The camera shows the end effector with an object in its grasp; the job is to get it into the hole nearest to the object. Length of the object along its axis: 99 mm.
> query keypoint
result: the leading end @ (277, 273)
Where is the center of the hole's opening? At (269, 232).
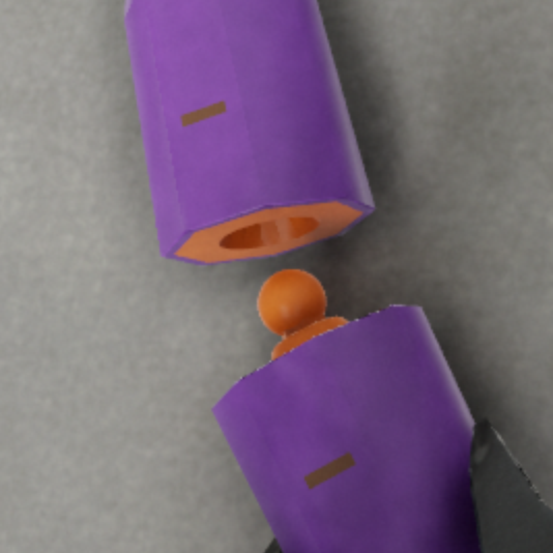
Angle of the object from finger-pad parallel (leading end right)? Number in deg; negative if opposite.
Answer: -1
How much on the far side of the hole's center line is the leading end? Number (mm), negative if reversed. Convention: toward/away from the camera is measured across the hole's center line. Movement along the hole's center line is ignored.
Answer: -7.3
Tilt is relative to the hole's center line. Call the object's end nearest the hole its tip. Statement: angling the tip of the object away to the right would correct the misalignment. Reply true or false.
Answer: true
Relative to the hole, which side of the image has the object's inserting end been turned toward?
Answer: Left
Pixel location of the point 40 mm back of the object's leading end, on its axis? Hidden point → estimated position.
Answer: (387, 500)
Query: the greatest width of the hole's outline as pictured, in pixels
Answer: 99 px
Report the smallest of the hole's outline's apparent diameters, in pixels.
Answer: 22 px
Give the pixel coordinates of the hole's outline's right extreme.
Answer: (318, 221)
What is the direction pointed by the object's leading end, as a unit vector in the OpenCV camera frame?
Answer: [-0.46, -0.86, 0.22]
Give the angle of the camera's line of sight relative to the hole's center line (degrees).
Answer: 77 degrees
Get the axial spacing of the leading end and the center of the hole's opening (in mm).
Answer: 8.6 mm
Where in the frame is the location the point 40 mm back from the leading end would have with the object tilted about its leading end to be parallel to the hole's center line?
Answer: (333, 521)
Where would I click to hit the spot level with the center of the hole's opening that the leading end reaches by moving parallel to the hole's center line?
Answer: (266, 223)
